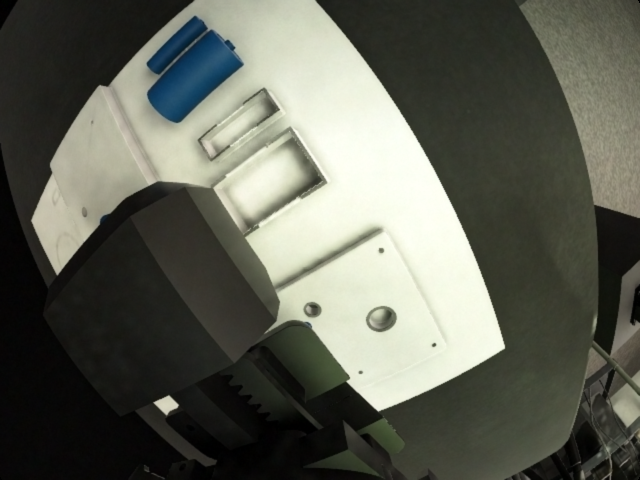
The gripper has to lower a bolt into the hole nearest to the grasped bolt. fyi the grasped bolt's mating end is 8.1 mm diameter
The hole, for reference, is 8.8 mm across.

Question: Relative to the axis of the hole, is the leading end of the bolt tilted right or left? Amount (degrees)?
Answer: Unclear from this view: probably between 31° left and 9° right. I'd look again from closer, or from another side.

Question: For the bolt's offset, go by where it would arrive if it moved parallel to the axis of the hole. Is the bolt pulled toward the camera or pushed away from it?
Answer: pushed

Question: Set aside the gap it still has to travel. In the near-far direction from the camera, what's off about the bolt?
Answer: It's too far from the camera.
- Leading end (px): (305, 326)
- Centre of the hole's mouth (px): (312, 309)
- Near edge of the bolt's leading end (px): (306, 321)
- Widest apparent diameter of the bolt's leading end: 12 px
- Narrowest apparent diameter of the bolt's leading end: 10 px
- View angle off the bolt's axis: 35°
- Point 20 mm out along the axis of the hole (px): (309, 325)
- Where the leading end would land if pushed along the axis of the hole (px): (308, 314)
